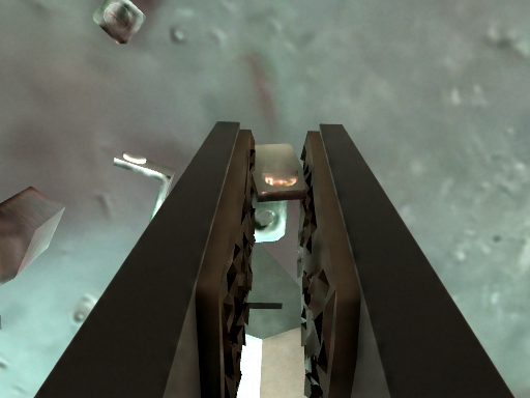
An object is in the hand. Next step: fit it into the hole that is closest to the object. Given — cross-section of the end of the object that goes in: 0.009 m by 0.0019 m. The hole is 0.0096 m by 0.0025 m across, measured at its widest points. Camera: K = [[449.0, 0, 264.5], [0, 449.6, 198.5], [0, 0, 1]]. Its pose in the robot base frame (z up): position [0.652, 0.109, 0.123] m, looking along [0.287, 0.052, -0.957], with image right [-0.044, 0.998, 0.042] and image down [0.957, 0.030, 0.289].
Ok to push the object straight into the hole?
No. Swing the object's tail end 19.6° away from the camera, pivoting on its leading end. Roll it 9.3° clockwise, as seen from its tail end. Move the object 3 mm towards the camera. Then guide it straight in.
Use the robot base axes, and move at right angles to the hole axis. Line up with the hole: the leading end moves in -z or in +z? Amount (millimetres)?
+z, 3 mm
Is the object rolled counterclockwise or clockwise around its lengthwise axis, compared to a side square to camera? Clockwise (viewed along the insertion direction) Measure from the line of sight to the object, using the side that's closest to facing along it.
Counterclockwise
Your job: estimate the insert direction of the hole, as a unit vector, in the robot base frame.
[1.00, 0.00, 0.00]
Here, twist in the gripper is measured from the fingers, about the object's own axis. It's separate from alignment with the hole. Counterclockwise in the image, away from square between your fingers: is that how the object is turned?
Yes
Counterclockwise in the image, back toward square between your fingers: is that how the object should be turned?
No
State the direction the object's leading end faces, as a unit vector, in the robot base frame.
[0.94, 0.00, -0.34]
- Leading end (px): (262, 238)
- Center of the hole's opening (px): (260, 305)
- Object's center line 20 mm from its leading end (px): (267, 156)
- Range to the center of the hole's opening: 9.8 cm
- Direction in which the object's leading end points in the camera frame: [-0.06, 0.80, 0.59]
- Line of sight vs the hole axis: 60.0°
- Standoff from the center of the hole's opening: 14 mm
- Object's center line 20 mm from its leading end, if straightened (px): (266, 144)
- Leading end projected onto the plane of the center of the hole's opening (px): (259, 297)
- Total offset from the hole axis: 3 mm
